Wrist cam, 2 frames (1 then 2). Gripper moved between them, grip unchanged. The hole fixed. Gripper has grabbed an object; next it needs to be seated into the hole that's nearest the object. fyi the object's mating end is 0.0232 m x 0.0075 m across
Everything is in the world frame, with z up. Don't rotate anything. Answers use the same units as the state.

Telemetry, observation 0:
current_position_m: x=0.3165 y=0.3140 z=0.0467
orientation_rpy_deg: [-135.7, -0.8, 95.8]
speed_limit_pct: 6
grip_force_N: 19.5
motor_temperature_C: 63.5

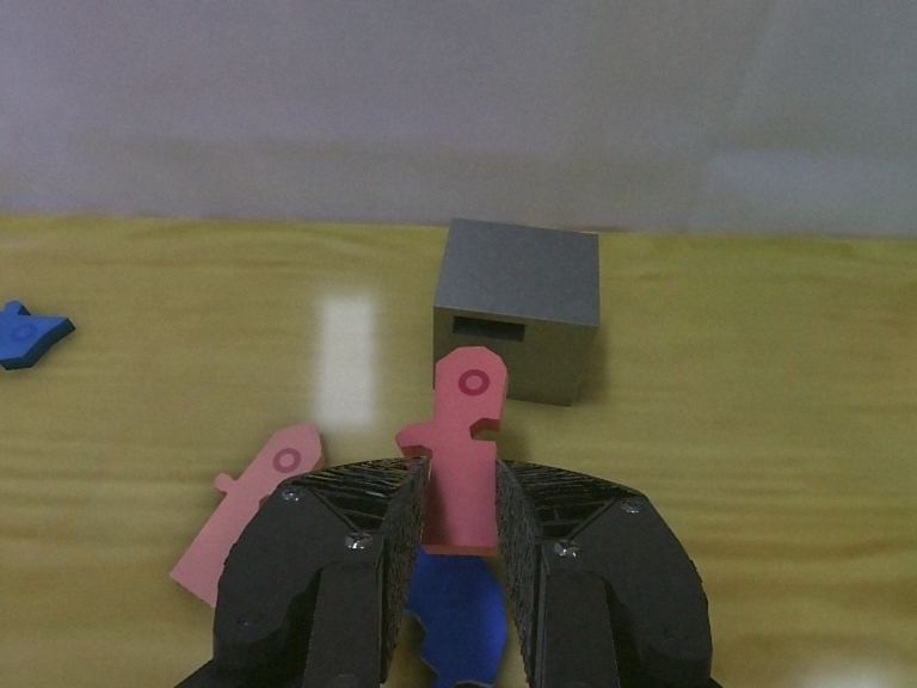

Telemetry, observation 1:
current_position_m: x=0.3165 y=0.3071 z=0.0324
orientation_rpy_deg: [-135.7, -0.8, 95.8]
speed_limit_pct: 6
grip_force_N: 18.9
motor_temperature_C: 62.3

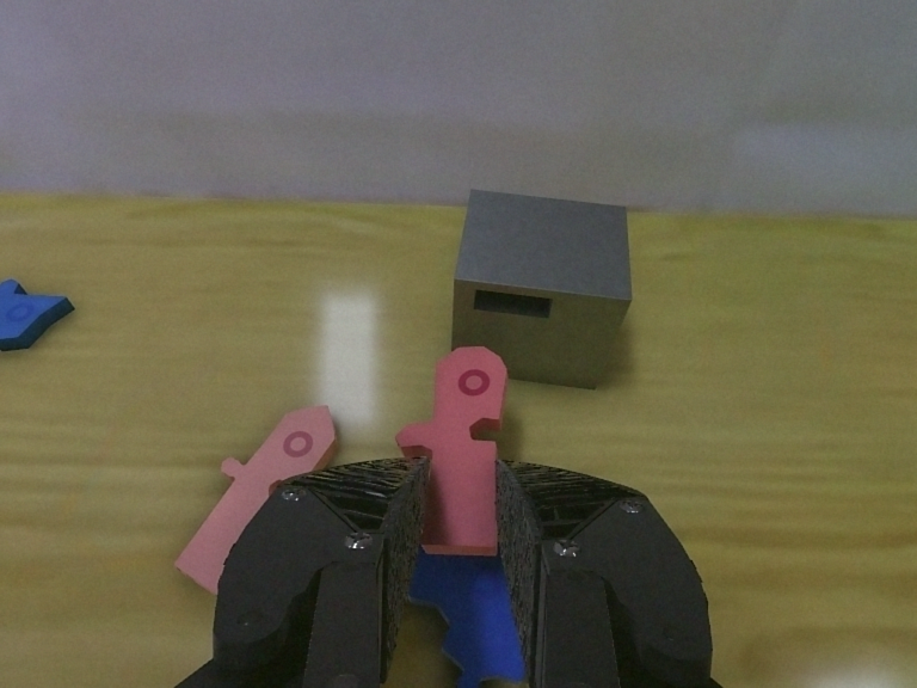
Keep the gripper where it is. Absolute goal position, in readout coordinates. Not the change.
x=0.3165 y=0.3071 z=0.0324
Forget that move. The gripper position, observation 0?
x=0.3165 y=0.3140 z=0.0467
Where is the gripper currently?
x=0.3165 y=0.3071 z=0.0324
